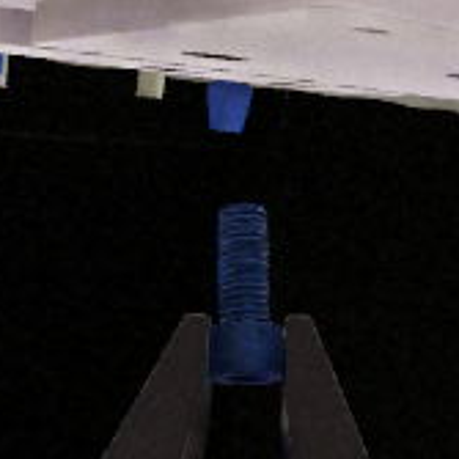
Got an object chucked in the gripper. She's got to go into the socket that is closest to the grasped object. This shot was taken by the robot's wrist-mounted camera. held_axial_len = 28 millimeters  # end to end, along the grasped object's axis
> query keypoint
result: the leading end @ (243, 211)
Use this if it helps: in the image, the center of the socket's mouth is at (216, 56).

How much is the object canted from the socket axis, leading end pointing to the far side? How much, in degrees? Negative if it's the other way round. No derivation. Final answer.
29
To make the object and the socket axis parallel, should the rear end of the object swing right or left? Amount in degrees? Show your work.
Leading end at (243, 211)
20 mm back along its center line: (245, 328)
If it were straight, that would be at (229, 326)
The difference has a component of 13.5 px right
At about 6.1 px/mm, that's 13.5 / 6.1 = 2.2 mm
Its rear end leans asin(2.2 / 20) = 6° that way, so its leading end points left
So: left, 6°
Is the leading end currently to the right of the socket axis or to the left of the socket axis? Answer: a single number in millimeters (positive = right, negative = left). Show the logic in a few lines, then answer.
Leading end at (243, 211), socket at (216, 56)
Gap along the axis ≈ 25.2 mm
Pushed straight in, it lands at (259, 61)
Its miss has a component of 43.8 px right
Scale that way ≈ 6.01 px/mm
Offset = 43.8 / 6.01 = 7.3 mm
So: 7.3
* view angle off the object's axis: 69°
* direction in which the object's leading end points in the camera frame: [0.00, -0.86, 0.51]
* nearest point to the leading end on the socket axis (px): (199, 206)
